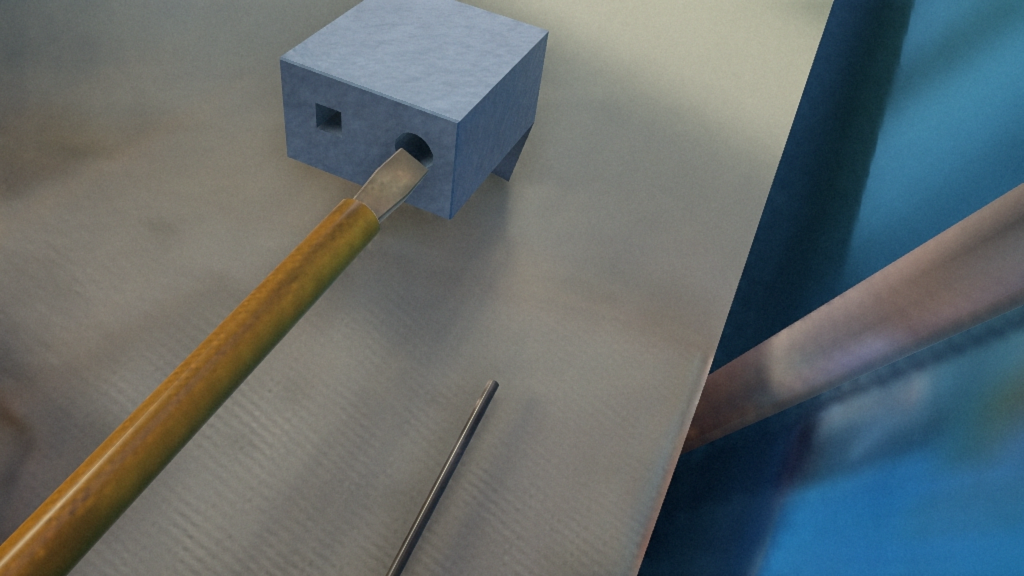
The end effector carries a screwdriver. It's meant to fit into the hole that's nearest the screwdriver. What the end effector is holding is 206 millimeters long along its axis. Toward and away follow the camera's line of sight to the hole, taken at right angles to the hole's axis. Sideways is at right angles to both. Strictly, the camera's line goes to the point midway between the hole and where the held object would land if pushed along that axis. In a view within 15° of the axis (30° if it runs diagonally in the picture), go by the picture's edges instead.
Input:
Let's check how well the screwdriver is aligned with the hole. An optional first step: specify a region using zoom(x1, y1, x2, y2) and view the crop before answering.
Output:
zoom(290, 70, 480, 260)
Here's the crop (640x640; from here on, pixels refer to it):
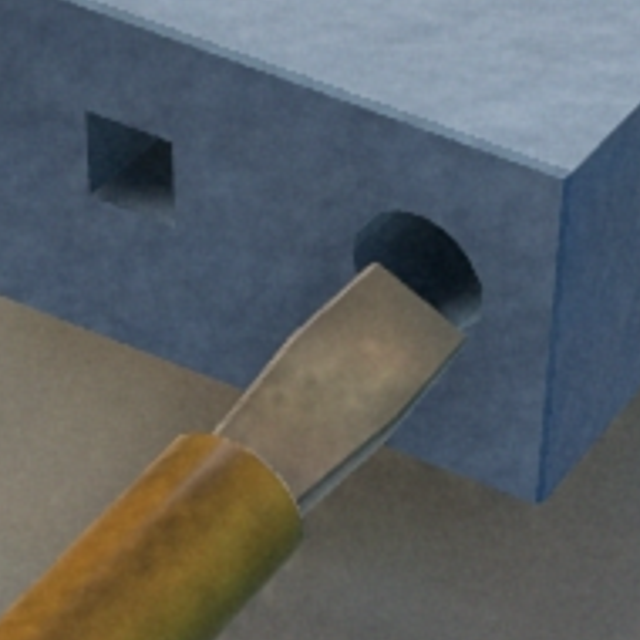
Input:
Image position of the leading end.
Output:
(419, 302)
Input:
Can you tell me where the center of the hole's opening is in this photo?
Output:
(418, 277)
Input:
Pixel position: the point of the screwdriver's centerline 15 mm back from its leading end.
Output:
(247, 497)
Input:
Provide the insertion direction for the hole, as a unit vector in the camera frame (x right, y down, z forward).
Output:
[0.41, -0.60, 0.69]
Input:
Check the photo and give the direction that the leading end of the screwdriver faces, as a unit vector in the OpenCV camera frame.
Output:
[0.46, -0.68, 0.56]
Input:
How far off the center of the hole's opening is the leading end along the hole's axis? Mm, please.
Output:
4.9 mm
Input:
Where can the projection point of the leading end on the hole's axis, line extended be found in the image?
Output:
(369, 325)
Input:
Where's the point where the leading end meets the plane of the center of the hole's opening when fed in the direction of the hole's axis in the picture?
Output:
(467, 254)
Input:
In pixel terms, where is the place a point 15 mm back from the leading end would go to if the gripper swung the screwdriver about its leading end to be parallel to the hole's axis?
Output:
(257, 464)
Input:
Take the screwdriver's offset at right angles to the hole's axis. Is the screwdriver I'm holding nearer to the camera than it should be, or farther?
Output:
It's nearer than it should be.
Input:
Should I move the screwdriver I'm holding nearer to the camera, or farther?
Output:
I should move it farther.
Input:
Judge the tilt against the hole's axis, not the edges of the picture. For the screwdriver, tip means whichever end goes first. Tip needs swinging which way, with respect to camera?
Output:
Away from the camera.
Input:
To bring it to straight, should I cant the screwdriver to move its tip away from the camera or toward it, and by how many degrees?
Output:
Tip away from the camera, 9°
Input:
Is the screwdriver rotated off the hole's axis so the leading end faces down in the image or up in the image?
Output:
Up
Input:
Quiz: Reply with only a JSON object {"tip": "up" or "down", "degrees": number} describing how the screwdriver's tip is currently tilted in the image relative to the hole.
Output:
{"tip": "up", "degrees": 3}
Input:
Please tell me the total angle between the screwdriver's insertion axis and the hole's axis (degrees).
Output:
9 deg
